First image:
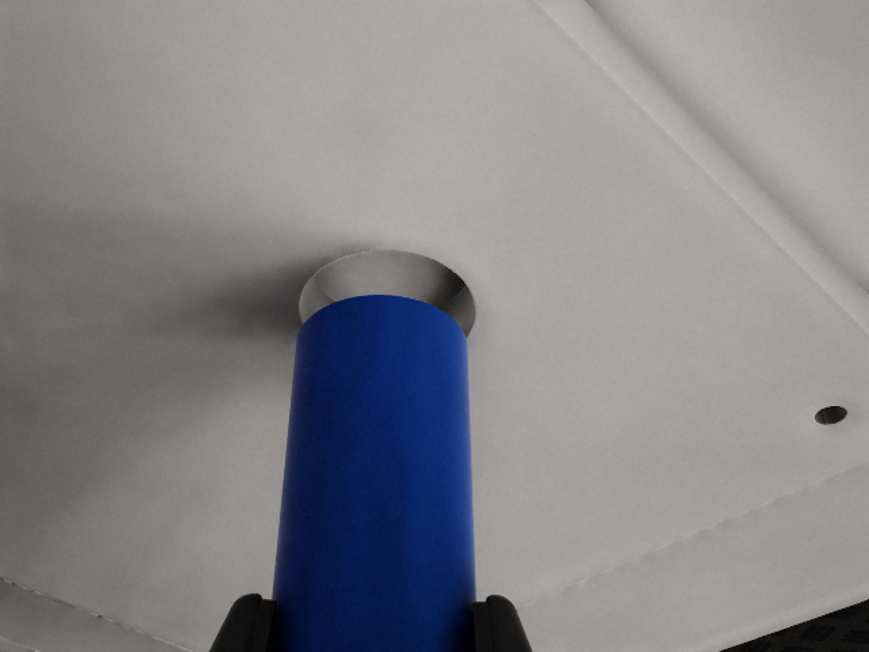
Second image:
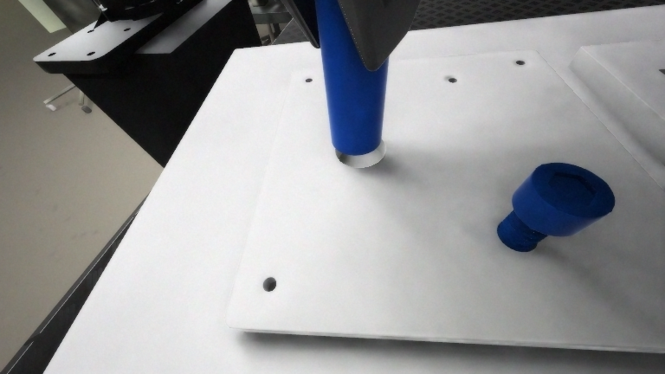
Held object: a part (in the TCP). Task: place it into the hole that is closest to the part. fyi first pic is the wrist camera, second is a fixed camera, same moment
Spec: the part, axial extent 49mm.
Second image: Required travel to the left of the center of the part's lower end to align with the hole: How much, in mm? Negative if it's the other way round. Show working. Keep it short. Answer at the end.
Leading end at [356, 139], hole at [360, 148]
Gap along the axis ≈ 5.8 mm
Pushed straight in, it lands at [356, 151]
Its miss has a component of 3.7 px to the left
Scale that way ≈ 2.96 px/mm
Offset = 3.7 / 2.96 = 1.2 mm
So: -1.2

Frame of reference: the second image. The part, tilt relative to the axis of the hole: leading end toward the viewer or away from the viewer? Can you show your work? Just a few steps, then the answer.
If it were straight, the part would be seen about 47° from end-on
It's seen about 49° from end-on
Its back end leans 49 - 47 = 2° away from the viewer, so its leading end points toward the viewer
So: toward

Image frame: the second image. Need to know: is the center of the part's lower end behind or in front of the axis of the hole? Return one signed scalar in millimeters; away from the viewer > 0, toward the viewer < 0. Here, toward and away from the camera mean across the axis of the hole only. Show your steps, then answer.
The second image: leading end at [356, 139], hole at [360, 148]
The first image: leading end at [382, 345], hole at [387, 313]
Let g be the gap along the axis, d the offset away from the second image's camera, and s the offset to the right in the second image
s ≈ -1.3 mm
In the second image it looks 3.0 mm out along the axis: 0.7 g + 0.71 d + 0.01 s = 3.0
In the first image it looks -0.3 mm across the axis (right is positive): 0.75 d - 0.66 s = -0.3
Solving: g = 5.9 mm, d = -1.5 mm
So: -1.5

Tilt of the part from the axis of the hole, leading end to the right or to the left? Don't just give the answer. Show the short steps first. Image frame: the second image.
Leading end at [356, 139]
20 mm back along its center line: [355, 78]
If it were straight, that would be at [353, 80]
The difference has a component of 2.2 px to the right
At about 3.98 px/mm, that's 2.2 / 3.98 = 0.6 mm
Its back end leans asin(0.6 / 20) = 2° that way, so its leading end points to the left
So: left
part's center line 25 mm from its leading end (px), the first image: [374, 601]
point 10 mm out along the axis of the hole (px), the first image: [383, 394]
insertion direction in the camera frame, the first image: [0.00, -0.75, 0.66]
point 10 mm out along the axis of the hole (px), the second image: [359, 125]
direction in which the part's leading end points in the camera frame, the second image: [0.09, 0.61, 0.78]
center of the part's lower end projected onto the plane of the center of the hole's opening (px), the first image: [384, 299]

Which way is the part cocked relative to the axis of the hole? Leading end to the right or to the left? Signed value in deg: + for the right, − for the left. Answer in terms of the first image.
-1
